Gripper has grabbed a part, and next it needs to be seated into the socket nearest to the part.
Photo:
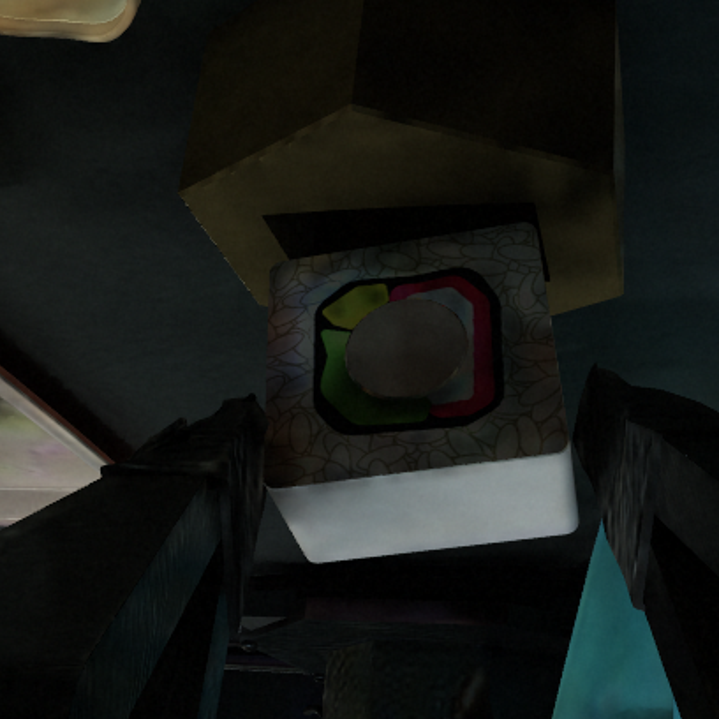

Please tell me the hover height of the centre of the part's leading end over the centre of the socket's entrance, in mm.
6.4
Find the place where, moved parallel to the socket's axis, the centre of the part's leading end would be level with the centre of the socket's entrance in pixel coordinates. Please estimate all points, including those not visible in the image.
(416, 250)
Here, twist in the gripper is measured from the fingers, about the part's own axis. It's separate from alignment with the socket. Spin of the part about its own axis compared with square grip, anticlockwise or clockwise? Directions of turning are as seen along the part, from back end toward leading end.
anticlockwise
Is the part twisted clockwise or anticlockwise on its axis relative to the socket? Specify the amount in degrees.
2° clockwise
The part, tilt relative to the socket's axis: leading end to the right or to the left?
left
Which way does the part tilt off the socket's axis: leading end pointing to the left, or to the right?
left
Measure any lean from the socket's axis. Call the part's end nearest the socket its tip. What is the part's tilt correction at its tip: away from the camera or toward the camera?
The tip needs 13° toward the camera.
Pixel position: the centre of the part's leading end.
(412, 289)
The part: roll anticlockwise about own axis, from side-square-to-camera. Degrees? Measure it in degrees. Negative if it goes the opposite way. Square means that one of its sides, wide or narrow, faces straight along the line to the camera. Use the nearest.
7
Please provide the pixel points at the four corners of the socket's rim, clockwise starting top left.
(260, 213), (534, 200), (551, 282), (307, 289)
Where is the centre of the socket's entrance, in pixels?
(410, 249)
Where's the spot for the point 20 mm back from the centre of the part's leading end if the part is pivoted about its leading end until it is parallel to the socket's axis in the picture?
(401, 419)
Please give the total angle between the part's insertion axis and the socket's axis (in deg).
15
